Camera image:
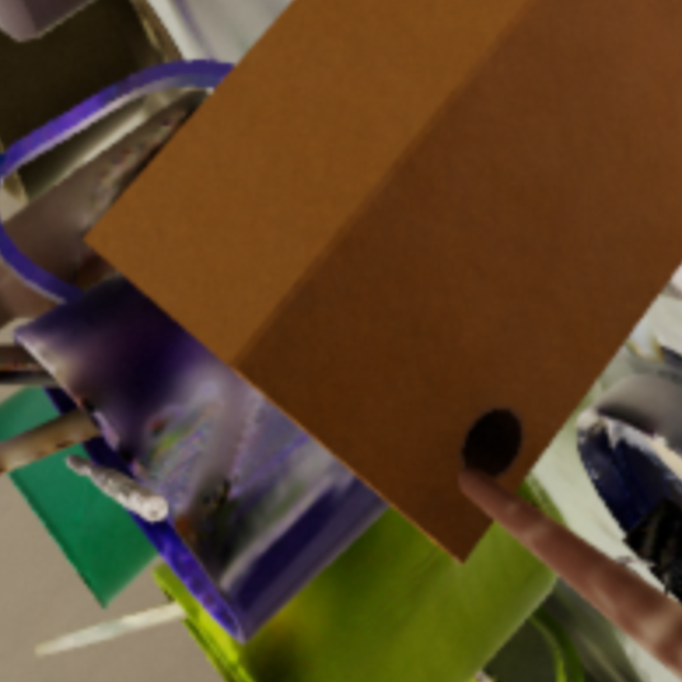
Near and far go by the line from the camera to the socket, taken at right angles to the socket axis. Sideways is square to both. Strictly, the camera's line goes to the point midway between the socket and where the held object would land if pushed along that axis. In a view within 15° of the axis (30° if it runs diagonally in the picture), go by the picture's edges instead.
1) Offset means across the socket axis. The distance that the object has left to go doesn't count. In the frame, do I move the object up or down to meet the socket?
up

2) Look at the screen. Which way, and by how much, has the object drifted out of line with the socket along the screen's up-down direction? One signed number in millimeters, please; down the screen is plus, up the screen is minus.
+4.8 mm

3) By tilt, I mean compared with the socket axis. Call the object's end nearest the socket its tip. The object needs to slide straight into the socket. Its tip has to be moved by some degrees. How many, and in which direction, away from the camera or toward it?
12 degrees, toward the camera.

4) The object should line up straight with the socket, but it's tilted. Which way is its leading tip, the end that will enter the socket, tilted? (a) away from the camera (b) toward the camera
a

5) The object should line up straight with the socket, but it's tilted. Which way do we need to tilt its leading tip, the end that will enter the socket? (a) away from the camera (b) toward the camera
b

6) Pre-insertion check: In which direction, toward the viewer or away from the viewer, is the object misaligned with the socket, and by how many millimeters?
Toward the viewer, 2.4 mm

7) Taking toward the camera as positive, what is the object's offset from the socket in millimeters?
2.4 mm
